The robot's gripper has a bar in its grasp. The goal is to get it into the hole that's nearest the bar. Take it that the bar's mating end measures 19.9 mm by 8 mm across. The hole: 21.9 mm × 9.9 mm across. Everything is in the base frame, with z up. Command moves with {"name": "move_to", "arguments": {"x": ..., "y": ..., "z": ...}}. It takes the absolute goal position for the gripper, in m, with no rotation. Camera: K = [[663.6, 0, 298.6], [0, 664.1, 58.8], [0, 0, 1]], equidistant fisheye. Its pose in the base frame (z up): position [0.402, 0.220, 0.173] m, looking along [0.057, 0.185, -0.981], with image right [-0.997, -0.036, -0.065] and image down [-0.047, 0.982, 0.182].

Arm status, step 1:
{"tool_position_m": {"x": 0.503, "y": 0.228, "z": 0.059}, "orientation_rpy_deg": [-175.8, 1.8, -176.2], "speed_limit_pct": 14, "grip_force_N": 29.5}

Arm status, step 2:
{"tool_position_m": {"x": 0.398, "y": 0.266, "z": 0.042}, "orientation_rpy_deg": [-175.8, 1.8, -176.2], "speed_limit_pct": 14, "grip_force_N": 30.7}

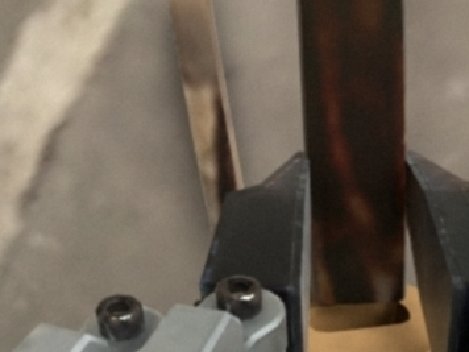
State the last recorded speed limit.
14%

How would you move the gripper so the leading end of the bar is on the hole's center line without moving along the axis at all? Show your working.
Now at {"x": 0.398, "y": 0.266, "z": 0.042}
Move by {"x": 0.000, "y": 0.000, "z": 0.005}
x: 0.398 + 0.000 = 0.398
y: 0.266 + 0.000 = 0.266
z: 0.042 + 0.005 = 0.047
So: {"name": "move_to", "arguments": {"x": 0.398, "y": 0.266, "z": 0.047}}

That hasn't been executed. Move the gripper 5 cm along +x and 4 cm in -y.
{"name": "move_to", "arguments": {"x": 0.448, "y": 0.226, "z": 0.042}}
